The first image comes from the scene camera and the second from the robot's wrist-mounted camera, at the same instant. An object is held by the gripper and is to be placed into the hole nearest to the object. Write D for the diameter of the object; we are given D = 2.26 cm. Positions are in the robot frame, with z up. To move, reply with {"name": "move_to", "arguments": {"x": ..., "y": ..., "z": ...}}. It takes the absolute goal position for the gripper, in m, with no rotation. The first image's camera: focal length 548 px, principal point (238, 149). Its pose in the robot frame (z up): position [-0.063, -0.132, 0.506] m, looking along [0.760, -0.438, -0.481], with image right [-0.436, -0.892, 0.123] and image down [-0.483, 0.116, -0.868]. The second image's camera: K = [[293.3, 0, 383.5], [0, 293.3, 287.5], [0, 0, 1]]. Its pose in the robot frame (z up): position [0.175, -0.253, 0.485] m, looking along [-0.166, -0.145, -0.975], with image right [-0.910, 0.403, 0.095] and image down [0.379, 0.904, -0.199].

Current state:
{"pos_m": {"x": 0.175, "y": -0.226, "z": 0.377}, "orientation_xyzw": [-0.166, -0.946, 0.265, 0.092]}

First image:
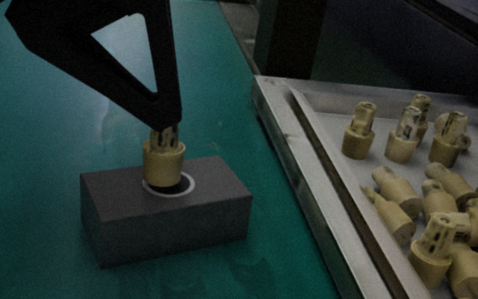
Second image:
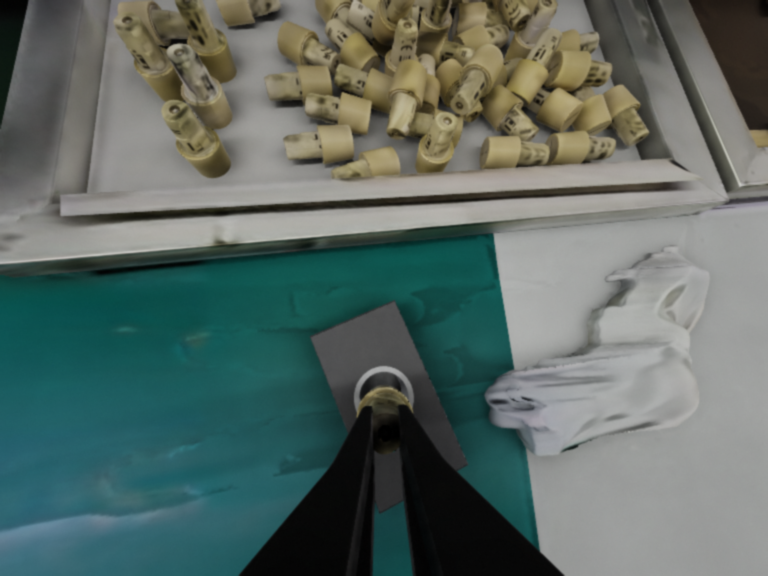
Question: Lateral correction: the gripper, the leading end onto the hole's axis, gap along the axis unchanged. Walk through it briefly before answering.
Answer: Now at {"x": 0.175, "y": -0.226, "z": 0.377}
Move by {"x": -0.002, "y": -0.004, "z": 0.000}
x: 0.175 - 0.002 = 0.173
y: -0.226 - 0.004 = -0.230
z: 0.377 + 0.000 = 0.377
Answer: {"name": "move_to", "arguments": {"x": 0.173, "y": -0.230, "z": 0.377}}
